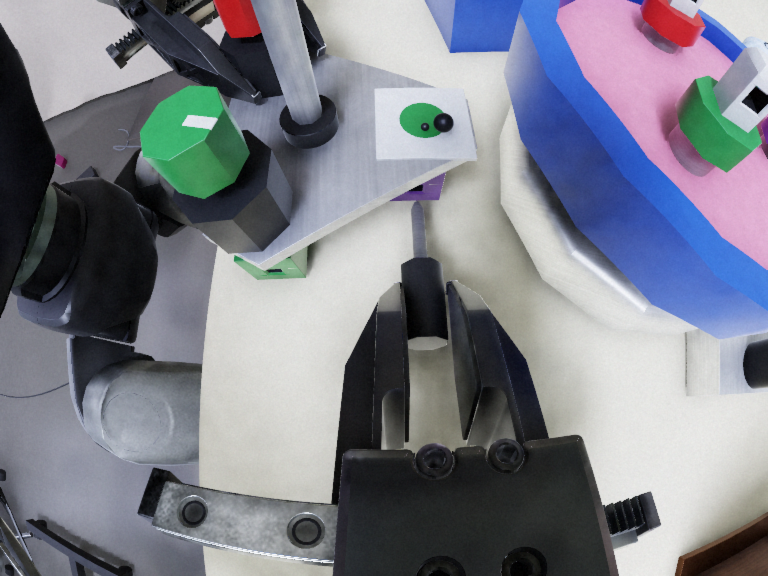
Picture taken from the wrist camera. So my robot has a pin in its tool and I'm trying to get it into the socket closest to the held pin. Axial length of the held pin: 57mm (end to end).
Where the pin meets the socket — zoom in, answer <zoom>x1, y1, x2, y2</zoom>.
<zoom>340, 140, 490, 290</zoom>
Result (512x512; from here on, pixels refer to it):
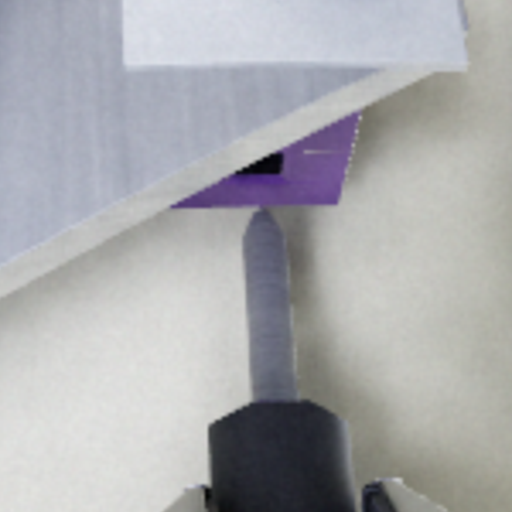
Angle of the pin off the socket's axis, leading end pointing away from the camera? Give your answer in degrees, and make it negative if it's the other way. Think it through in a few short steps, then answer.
If it were straight, the pin would be seen about 62° from end-on
It's seen about 50° from end-on
Its back end leans 62 - 50 = 12° towards the camera, so its leading end points away from the camera
Final answer: +12
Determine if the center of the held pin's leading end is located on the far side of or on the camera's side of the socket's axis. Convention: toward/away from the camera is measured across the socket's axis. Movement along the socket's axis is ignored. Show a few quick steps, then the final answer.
Leading end at (261, 212), socket at (257, 167)
Gap along the axis ≈ 8.4 mm
Pushed straight in, it lands at (257, 150)
Its miss has a component of 16.8 px towards the camera
Scale that way ≈ 4.2 px/mm
Offset = 16.8 / 4.2 = 4.0 mm
Final answer: camera's side
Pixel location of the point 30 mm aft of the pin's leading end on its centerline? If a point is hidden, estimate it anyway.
(277, 440)
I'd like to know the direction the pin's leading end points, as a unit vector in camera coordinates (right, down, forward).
[-0.01, -0.89, 0.45]
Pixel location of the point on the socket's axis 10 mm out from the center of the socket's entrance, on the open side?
(262, 241)
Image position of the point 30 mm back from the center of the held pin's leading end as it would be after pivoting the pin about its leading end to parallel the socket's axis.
(276, 464)
